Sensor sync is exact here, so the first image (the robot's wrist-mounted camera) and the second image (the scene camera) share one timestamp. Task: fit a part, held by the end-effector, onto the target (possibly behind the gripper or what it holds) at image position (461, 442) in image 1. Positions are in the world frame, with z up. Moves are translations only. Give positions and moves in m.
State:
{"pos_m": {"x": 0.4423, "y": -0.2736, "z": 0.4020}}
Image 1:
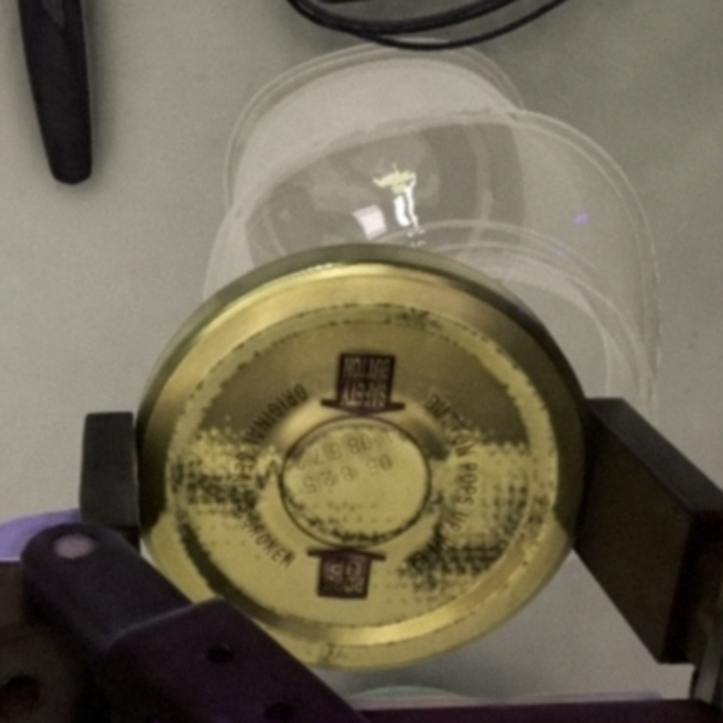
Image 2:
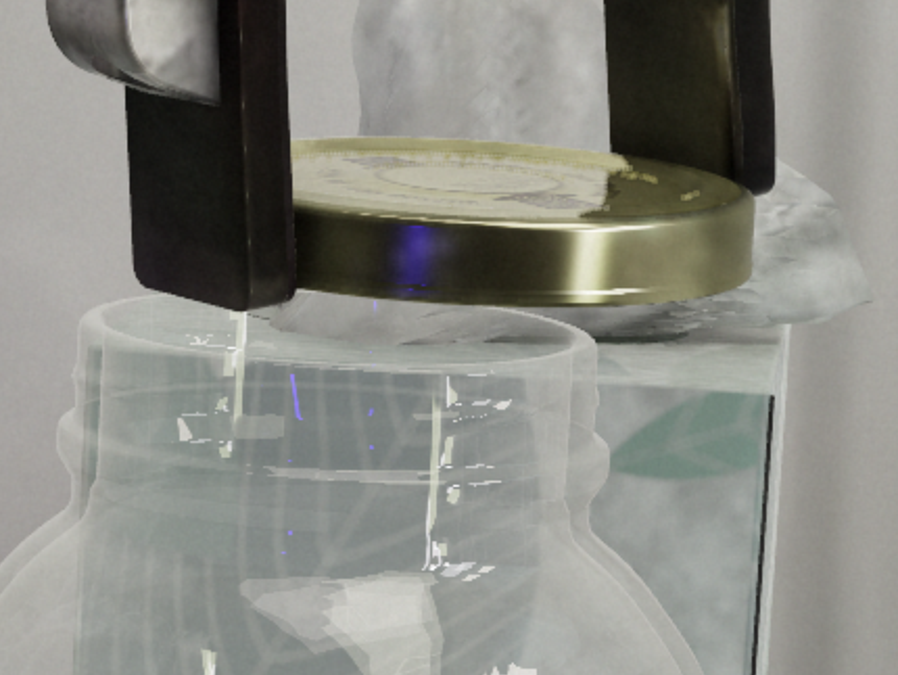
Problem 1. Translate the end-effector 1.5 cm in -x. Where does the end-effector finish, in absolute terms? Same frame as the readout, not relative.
{"x": 0.4273, "y": -0.2736, "z": 0.4020}
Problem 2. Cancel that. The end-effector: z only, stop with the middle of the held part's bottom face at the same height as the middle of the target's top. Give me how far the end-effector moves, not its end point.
{"x": 0.0000, "y": 0.0000, "z": -0.0069}
